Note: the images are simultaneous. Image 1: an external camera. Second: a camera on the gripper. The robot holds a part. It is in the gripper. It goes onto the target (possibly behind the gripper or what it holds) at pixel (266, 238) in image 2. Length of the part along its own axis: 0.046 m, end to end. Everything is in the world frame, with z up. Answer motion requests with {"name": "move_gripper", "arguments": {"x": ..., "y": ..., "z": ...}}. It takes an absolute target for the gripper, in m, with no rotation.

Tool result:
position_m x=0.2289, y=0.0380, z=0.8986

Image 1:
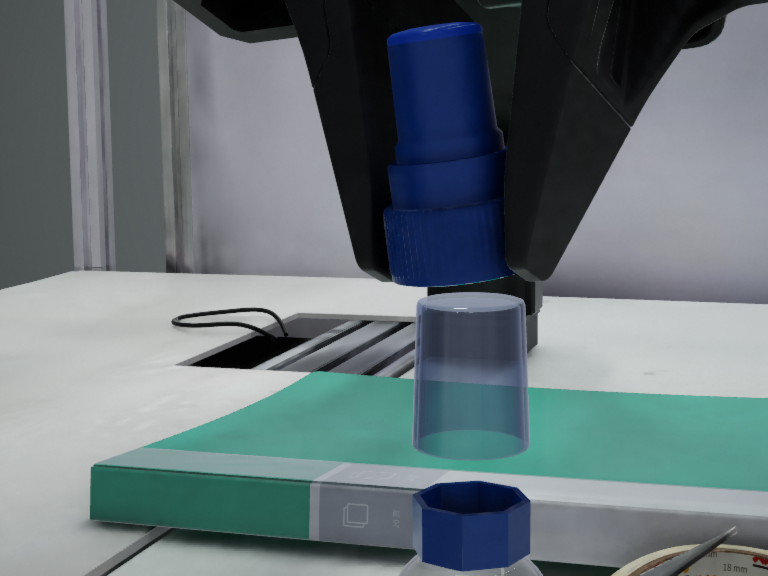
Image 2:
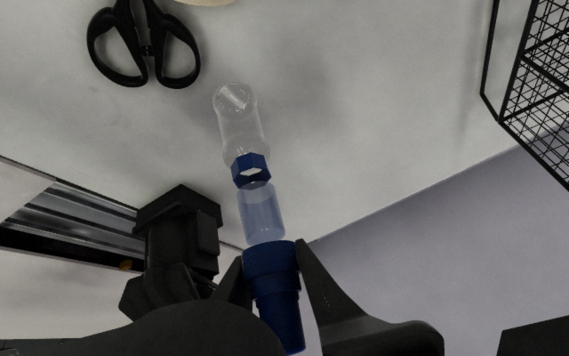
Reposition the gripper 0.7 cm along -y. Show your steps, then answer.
Now at x=0.2289, y=0.0380, z=0.8986
Move by x=0.0000, y=-0.0070, z=0.0000
x: 0.2289 + 0.0000 = 0.2289
y: 0.0380 - 0.0070 = 0.0310
z: 0.8986 + 0.0000 = 0.8986
So: {"name": "move_gripper", "arguments": {"x": 0.2289, "y": 0.0310, "z": 0.8986}}

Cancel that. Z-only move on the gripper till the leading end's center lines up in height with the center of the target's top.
{"name": "move_gripper", "arguments": {"x": 0.2289, "y": 0.0380, "z": 0.8931}}
